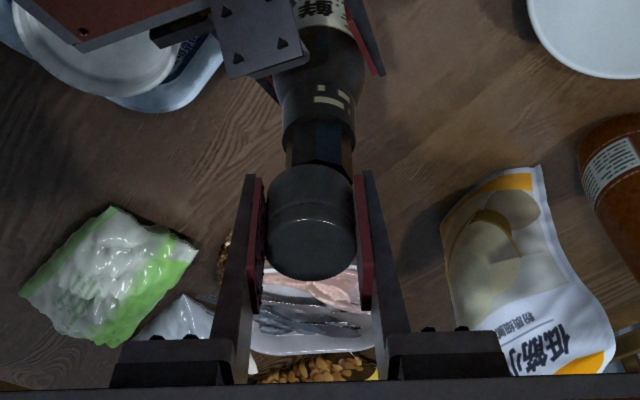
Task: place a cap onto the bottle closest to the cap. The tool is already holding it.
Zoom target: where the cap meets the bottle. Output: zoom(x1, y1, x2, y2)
zoom(240, 100, 420, 280)
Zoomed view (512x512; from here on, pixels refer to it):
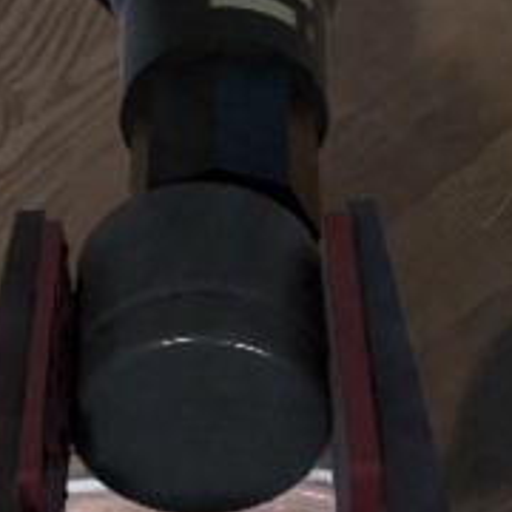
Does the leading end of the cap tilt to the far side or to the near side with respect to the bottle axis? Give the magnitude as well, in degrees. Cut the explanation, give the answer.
7° to the far side
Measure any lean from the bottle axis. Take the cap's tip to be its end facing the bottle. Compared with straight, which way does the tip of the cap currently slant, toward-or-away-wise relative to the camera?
Away from the camera
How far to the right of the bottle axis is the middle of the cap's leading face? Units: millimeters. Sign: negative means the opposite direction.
-2.9
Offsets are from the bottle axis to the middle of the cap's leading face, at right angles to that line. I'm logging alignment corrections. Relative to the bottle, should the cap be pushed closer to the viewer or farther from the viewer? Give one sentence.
It should be pushed farther from the viewer.
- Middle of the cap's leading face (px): (199, 281)
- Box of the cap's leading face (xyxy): [76, 182, 323, 372]
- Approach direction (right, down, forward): [0.00, -0.73, 0.69]
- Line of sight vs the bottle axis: 45°
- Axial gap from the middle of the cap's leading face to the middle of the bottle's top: 10.2 mm
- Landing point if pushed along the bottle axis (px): (201, 224)
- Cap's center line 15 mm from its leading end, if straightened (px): (197, 373)
